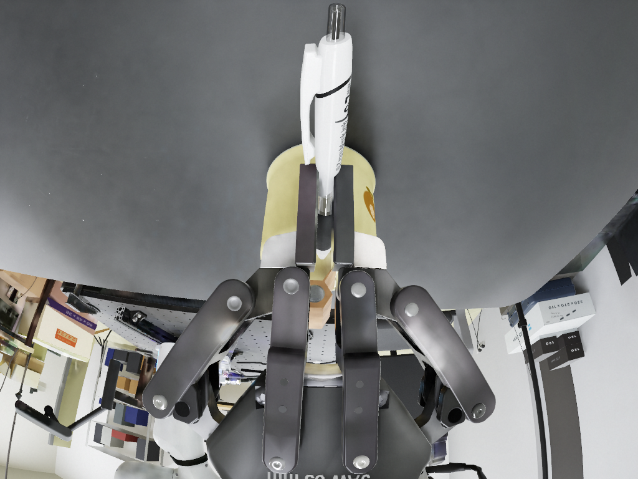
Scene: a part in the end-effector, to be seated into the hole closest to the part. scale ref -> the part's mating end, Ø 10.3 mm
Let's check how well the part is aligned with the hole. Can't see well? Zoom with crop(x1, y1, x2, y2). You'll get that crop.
crop(260, 190, 410, 340)
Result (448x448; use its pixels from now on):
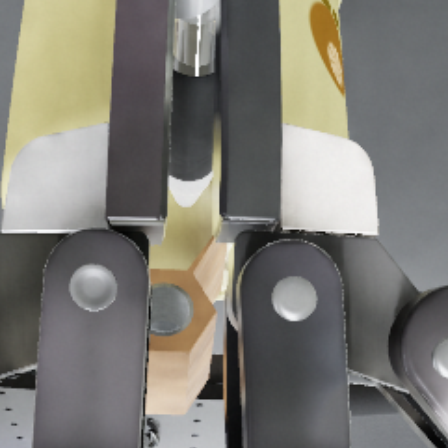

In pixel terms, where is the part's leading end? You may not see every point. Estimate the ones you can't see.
(185, 197)

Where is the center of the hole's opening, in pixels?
(163, 309)

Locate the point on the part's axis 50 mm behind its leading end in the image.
(194, 58)

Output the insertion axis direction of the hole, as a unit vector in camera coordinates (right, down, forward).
[-0.02, 0.58, 0.81]

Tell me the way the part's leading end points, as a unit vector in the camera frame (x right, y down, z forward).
[-0.02, 0.46, 0.89]

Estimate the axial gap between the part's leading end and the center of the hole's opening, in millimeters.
29.6 mm

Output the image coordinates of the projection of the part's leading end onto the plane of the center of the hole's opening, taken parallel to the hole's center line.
(182, 270)

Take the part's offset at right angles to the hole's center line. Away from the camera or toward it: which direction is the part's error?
Away from the camera.

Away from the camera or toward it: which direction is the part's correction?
Toward the camera.

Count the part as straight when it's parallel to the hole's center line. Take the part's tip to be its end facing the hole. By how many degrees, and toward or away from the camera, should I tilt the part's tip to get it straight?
9 degrees, toward the camera.
